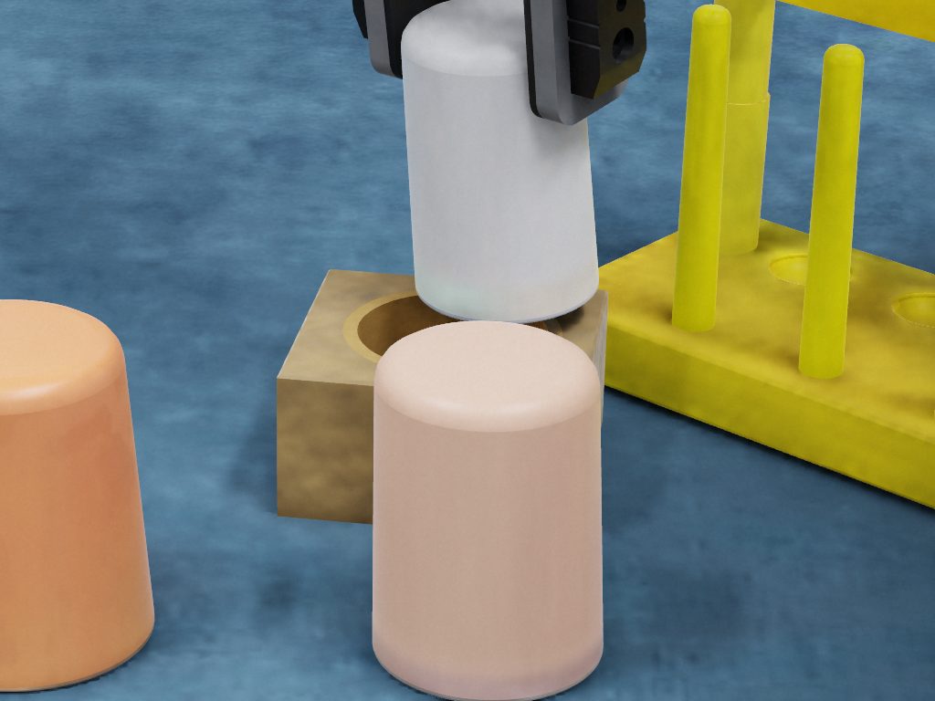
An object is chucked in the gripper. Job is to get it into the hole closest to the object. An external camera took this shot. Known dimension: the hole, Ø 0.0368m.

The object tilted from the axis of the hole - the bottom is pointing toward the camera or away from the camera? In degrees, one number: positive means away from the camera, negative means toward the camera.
3
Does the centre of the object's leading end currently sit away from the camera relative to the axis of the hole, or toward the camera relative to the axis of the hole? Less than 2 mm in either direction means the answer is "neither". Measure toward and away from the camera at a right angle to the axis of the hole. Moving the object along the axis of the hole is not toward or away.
Away
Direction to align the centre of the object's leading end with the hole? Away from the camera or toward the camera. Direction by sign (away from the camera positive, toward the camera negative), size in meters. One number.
-0.0109
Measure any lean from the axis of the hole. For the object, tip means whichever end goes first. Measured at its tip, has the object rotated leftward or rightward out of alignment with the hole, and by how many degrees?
Rightward, 3°
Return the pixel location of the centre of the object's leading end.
(507, 284)
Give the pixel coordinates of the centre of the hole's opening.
(452, 330)
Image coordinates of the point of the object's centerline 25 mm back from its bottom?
(503, 167)
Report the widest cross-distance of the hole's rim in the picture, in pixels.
190
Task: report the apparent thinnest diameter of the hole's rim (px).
77
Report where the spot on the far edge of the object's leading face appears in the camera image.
(507, 244)
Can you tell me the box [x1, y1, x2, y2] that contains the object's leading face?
[415, 245, 598, 325]
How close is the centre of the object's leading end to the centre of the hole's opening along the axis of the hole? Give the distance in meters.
0.0055 m
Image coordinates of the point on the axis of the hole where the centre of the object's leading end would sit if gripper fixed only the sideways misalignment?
(453, 304)
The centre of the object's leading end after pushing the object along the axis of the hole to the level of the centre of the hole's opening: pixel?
(506, 309)
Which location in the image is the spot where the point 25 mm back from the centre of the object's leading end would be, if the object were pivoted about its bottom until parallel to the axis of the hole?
(510, 164)
